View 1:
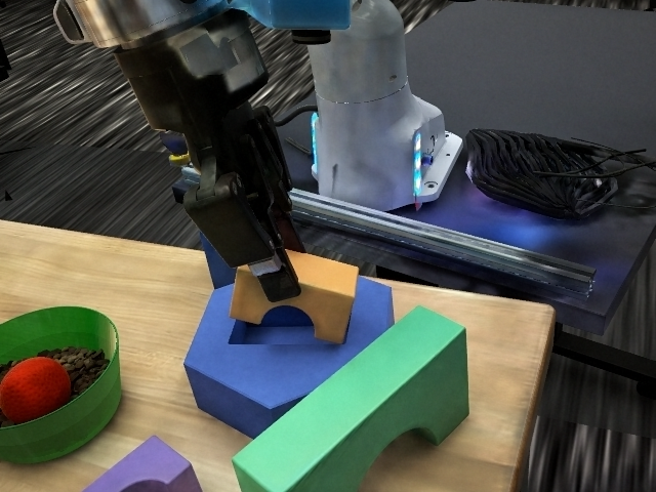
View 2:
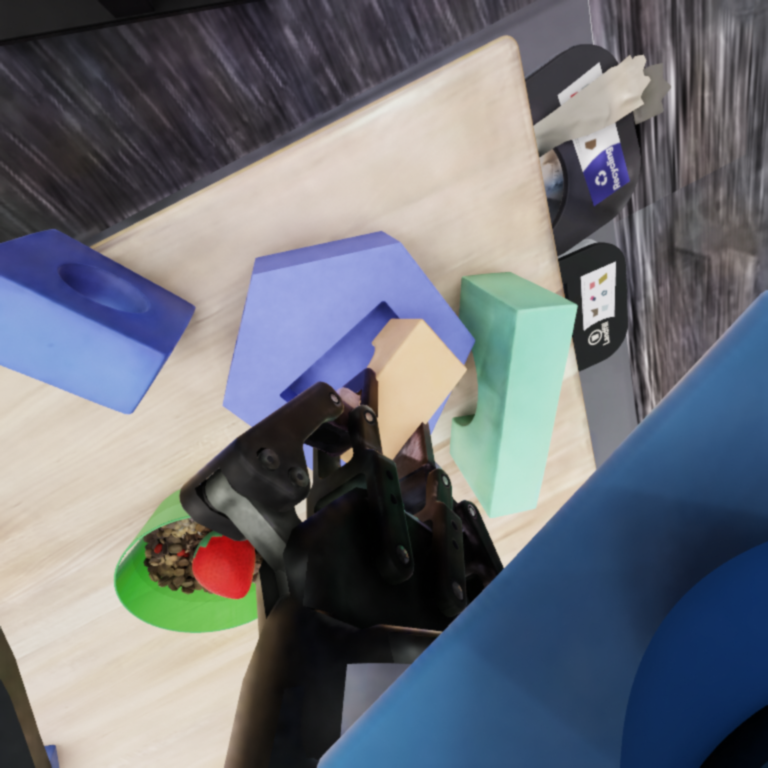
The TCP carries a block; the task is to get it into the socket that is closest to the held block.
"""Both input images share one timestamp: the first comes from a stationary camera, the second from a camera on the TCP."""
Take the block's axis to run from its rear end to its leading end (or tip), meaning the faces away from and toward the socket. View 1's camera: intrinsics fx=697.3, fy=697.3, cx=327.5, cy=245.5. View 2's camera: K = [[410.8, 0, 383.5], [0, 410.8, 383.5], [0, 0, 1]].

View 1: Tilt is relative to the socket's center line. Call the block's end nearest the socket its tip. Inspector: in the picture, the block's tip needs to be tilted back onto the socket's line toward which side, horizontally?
Right
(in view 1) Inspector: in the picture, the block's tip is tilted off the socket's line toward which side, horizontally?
Left
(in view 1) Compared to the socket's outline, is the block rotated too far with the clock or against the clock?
against
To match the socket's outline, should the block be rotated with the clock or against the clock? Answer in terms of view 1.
with
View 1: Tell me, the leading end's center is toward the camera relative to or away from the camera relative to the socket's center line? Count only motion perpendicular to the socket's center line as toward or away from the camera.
toward
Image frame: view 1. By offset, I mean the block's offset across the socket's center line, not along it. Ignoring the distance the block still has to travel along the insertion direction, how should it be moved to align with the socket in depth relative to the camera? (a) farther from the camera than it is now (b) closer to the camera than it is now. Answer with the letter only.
a
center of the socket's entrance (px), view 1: [291, 323]
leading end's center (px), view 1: [289, 315]
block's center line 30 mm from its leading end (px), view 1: [298, 279]
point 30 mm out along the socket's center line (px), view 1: [284, 289]
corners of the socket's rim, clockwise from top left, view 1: [241, 303], [352, 302], [346, 344], [227, 344]
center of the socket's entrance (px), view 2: [354, 372]
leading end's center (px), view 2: [372, 390]
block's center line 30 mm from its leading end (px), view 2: [393, 399]
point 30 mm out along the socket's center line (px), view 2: [364, 396]
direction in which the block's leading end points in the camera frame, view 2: [-0.40, -0.14, 0.91]
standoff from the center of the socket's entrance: 14.5 mm
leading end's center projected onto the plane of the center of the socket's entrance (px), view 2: [367, 378]
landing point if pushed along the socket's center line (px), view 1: [292, 331]
